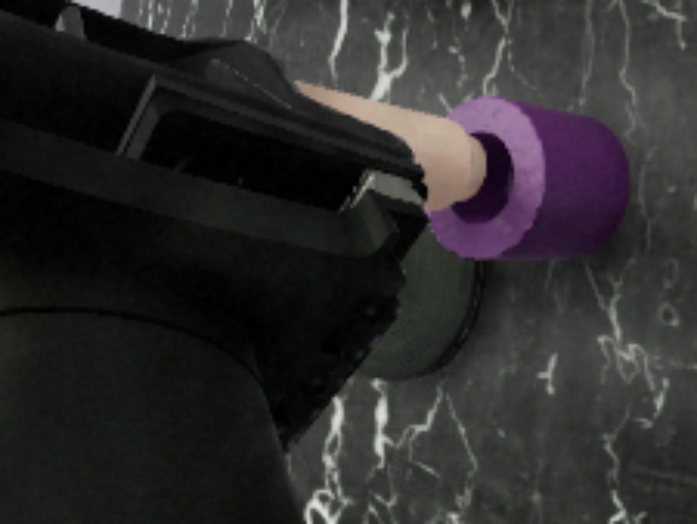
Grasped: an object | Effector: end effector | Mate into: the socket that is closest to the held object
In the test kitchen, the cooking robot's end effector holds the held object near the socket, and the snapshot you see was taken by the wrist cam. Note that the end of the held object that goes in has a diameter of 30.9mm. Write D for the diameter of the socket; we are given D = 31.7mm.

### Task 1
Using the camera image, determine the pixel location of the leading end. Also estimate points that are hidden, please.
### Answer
[463, 168]

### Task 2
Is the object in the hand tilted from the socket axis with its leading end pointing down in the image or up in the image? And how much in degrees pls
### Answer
Down, 1 degree

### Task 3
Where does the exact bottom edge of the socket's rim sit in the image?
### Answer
[472, 223]

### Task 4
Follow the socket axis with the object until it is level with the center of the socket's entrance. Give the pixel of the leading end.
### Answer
[478, 169]

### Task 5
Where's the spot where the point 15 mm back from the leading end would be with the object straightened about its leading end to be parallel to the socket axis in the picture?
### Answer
[431, 164]

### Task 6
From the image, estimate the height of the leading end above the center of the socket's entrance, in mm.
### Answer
7.5 mm

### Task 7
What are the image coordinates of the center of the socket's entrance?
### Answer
[478, 177]
